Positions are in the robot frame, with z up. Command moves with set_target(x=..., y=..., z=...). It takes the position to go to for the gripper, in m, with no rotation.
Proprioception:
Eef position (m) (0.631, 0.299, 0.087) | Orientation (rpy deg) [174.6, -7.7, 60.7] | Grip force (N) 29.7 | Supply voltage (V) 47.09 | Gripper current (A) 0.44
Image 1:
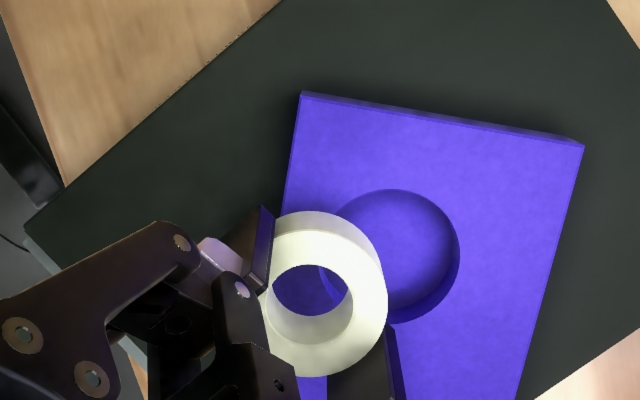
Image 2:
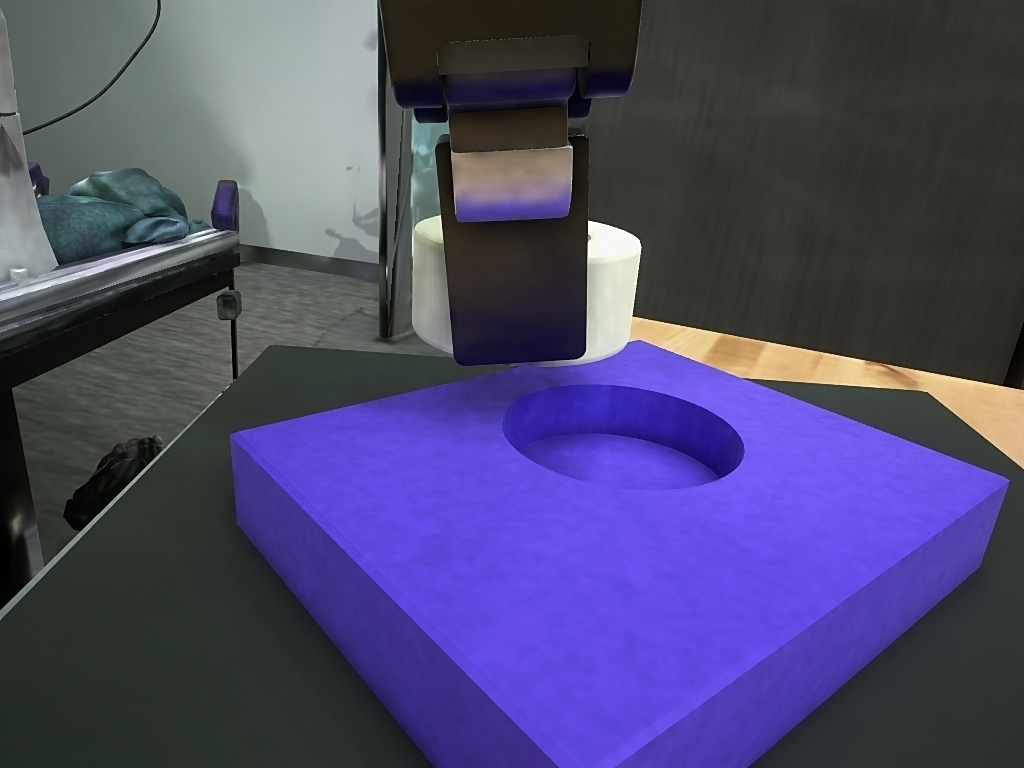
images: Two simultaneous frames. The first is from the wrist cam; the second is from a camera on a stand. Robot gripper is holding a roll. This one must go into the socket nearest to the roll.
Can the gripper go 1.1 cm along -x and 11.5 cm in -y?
set_target(x=0.620, y=0.184, z=0.087)
